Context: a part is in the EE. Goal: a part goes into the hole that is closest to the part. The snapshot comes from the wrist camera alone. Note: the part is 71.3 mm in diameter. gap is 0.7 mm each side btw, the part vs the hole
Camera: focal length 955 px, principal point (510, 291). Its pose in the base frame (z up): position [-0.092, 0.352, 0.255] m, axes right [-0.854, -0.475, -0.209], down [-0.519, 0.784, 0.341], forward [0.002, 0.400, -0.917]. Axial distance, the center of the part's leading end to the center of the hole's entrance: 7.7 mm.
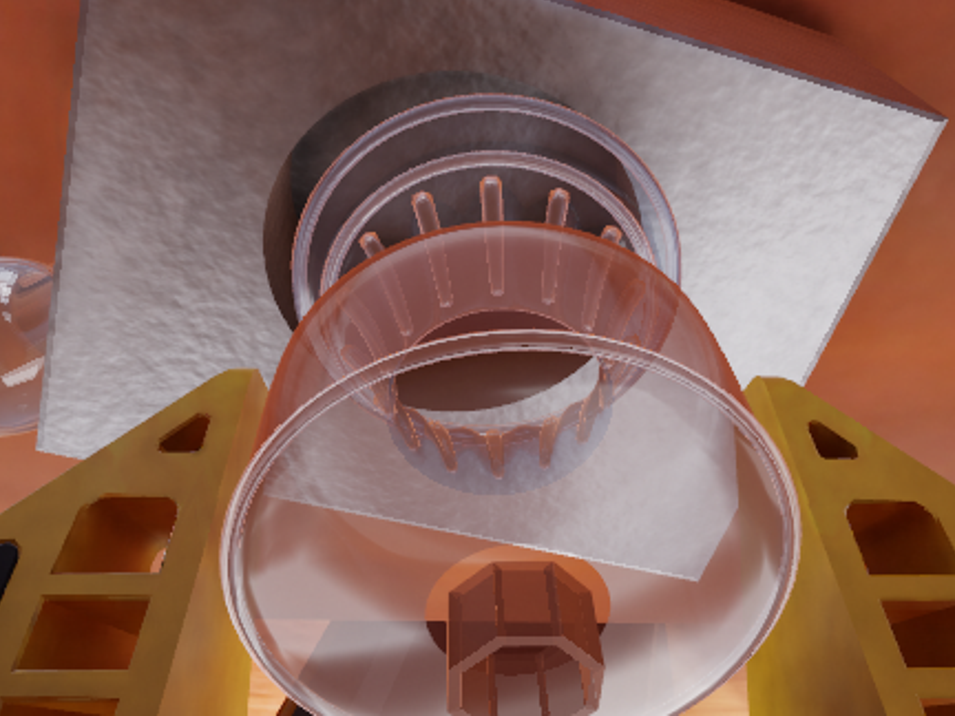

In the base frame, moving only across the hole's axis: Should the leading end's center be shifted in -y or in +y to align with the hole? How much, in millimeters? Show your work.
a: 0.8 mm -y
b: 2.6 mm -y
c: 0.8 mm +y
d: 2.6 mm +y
Move right ≈ -6.1 mm, along [-0.84, -0.48, -0.26]
Move away from the camera ≈ -0.4 mm, along [-0.46, 0.87, -0.14]
y: -6.1 × -0.48 + -0.4 × 0.87 = 2.6 mm
=> d
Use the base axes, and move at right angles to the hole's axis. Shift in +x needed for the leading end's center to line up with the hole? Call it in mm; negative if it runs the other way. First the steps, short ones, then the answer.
Move right ≈ -6.1 mm, along [-0.84, -0.48, -0.26]
Move away from the camera ≈ -0.4 mm, along [-0.46, 0.87, -0.14]
x: -6.1 × -0.84 + -0.4 × -0.46 = 5.3 mm
=> 5.3
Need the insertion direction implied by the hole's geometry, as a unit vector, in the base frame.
[0.29, 0.00, -0.96]
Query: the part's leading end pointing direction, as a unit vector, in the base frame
[0.31, -0.01, -0.95]
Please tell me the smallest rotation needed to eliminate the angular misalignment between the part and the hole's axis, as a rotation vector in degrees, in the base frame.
[0, 1, 0]
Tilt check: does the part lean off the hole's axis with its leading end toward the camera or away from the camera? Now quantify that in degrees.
toward, 1°
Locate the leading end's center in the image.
(488, 276)
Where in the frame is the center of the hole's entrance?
(455, 257)
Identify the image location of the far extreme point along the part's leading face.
(491, 428)
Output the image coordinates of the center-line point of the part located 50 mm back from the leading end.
(503, 445)
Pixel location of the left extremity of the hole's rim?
(264, 263)
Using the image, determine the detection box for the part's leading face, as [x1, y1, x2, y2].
[296, 91, 676, 428]
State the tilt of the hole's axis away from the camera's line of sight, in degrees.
27°
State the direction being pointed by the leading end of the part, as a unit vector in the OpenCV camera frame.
[-0.06, -0.49, 0.87]
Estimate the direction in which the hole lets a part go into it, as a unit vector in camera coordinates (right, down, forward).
[-0.05, -0.48, 0.88]
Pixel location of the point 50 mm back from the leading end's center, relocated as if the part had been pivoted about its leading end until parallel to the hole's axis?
(498, 442)
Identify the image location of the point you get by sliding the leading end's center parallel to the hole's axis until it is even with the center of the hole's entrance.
(487, 258)
